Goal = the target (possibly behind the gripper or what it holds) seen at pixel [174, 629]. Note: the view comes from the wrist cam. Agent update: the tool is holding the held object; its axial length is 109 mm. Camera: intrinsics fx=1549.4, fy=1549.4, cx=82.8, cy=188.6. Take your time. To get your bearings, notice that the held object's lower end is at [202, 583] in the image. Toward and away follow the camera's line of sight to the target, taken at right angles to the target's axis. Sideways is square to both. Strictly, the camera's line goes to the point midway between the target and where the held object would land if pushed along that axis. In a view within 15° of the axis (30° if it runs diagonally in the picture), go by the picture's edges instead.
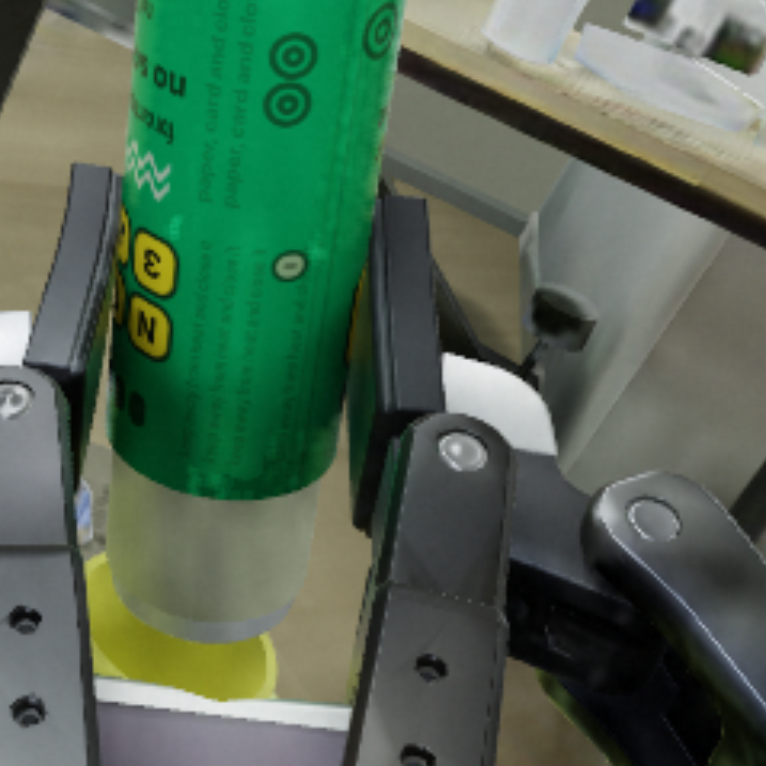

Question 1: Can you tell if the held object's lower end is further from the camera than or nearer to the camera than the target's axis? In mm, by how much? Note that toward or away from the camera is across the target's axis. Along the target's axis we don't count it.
further, 0.6 mm
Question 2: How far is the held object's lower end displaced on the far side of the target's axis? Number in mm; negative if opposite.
0.6
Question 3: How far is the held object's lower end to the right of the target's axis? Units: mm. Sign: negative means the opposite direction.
0.2
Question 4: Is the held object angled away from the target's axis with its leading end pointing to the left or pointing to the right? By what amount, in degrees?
right, 17.7°
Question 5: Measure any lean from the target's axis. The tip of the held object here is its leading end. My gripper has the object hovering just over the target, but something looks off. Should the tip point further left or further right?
Further left.
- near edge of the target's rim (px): [141, 688]
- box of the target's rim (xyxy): [81, 557, 267, 710]
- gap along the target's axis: 8.7 mm
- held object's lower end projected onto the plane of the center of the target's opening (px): [177, 628]
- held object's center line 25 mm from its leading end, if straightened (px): [281, 443]
